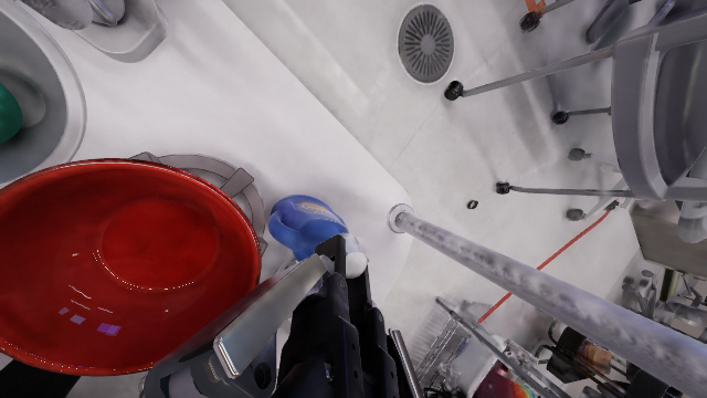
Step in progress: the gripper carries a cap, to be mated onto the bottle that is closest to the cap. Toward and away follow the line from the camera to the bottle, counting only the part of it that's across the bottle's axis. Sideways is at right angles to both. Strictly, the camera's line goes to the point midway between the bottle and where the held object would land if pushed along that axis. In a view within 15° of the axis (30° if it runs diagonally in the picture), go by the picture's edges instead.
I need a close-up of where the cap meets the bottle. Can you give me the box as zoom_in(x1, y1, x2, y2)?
zoom_in(260, 190, 380, 310)
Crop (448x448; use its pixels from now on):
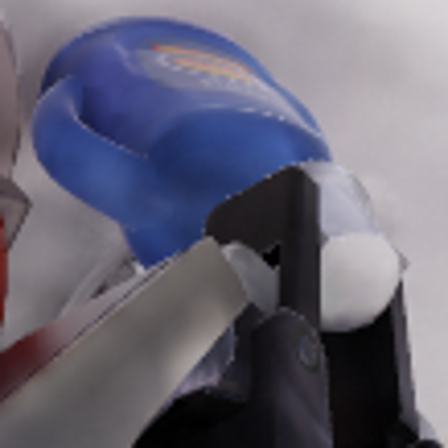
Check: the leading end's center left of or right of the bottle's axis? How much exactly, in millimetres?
Right, 10.2 mm
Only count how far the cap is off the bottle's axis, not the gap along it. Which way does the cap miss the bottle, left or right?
right
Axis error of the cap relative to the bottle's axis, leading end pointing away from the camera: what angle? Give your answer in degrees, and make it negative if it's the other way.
-2
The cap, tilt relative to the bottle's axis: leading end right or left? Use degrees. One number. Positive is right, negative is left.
1
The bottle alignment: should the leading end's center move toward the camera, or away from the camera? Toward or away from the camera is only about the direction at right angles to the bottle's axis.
Away
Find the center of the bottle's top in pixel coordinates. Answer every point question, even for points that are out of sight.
(250, 232)
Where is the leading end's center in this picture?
(305, 221)
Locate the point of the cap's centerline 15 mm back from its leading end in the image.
(332, 258)
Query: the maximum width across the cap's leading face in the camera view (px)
134 px
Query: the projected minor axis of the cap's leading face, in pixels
111 px
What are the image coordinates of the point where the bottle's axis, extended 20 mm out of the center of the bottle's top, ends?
(279, 277)
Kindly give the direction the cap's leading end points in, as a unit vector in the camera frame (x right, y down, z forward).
[-0.38, -0.25, 0.89]
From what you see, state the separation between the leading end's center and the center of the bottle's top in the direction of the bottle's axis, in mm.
14.4 mm
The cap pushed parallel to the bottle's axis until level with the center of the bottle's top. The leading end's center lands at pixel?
(282, 193)
